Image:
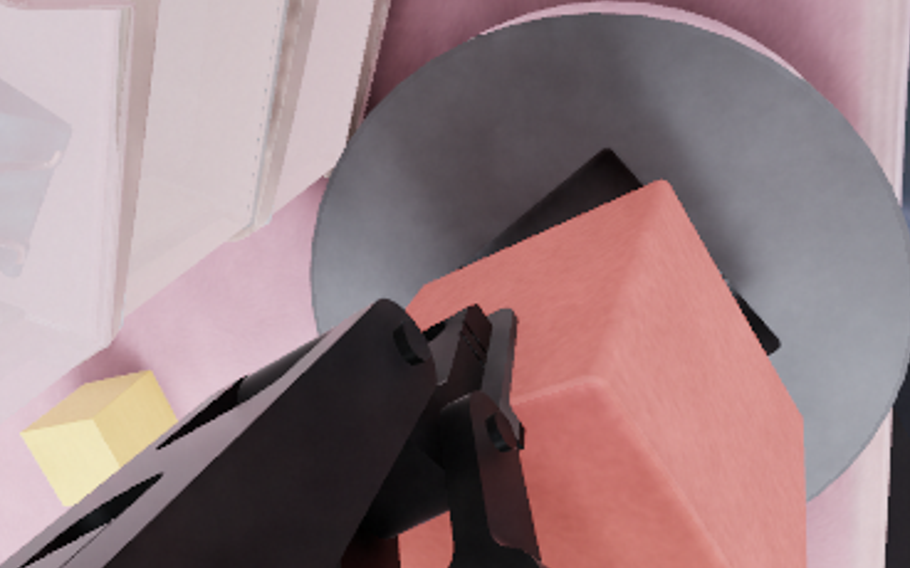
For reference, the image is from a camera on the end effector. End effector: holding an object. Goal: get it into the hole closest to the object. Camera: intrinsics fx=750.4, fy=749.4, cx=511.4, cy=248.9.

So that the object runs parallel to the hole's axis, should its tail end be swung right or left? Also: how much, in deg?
6° right
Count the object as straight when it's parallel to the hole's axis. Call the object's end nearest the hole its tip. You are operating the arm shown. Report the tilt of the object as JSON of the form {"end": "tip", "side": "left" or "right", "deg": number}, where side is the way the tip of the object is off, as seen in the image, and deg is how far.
{"end": "tip", "side": "right", "deg": 6}
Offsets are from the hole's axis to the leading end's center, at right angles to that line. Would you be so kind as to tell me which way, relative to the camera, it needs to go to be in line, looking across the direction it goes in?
Away from the camera
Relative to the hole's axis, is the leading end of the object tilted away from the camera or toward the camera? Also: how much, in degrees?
8° toward
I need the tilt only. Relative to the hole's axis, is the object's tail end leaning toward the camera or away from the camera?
away
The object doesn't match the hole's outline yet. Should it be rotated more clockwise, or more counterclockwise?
It should be rotated more counterclockwise.
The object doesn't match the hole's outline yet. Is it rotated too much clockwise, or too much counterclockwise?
It's rotated too much clockwise.
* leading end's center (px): (604, 349)
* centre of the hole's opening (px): (591, 325)
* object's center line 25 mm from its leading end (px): (581, 416)
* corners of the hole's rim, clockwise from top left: (412, 306), (607, 143), (784, 345), (577, 475)
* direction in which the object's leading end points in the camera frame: [0.30, -0.47, 0.83]
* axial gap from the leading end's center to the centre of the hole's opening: 30.1 mm
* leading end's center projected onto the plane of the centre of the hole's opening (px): (611, 297)
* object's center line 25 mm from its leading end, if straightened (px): (596, 407)
